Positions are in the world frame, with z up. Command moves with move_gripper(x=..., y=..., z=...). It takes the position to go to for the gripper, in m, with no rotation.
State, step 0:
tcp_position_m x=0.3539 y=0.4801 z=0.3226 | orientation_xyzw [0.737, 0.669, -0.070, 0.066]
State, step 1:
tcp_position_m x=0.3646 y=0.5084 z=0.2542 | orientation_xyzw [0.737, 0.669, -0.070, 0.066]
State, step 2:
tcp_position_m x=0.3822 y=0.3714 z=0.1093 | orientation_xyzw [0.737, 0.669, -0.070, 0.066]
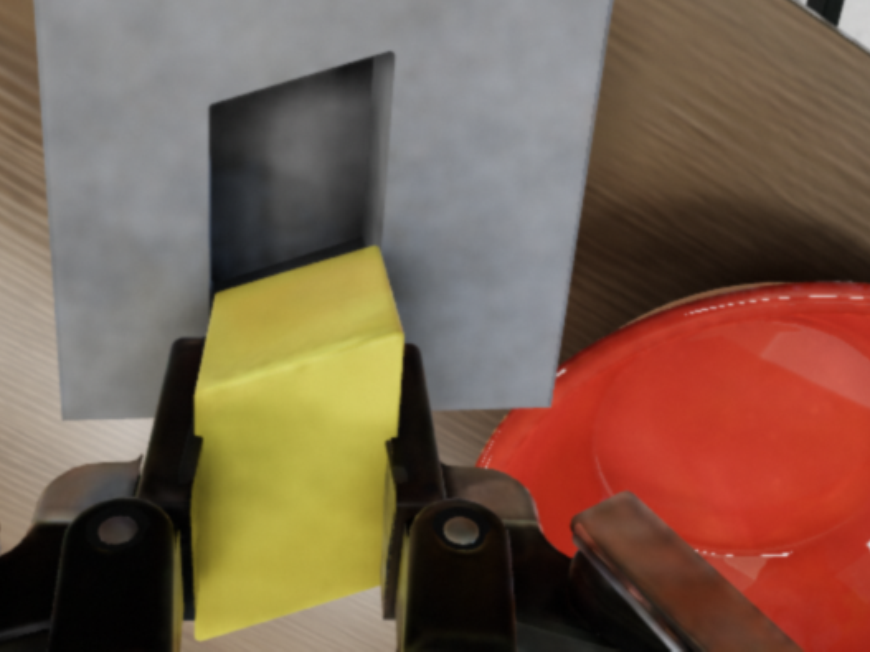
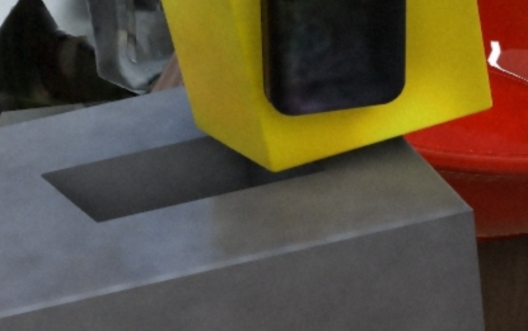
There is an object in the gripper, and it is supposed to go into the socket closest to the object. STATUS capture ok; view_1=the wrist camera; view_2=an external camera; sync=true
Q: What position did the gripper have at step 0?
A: x=0.3539 y=0.4801 z=0.3226
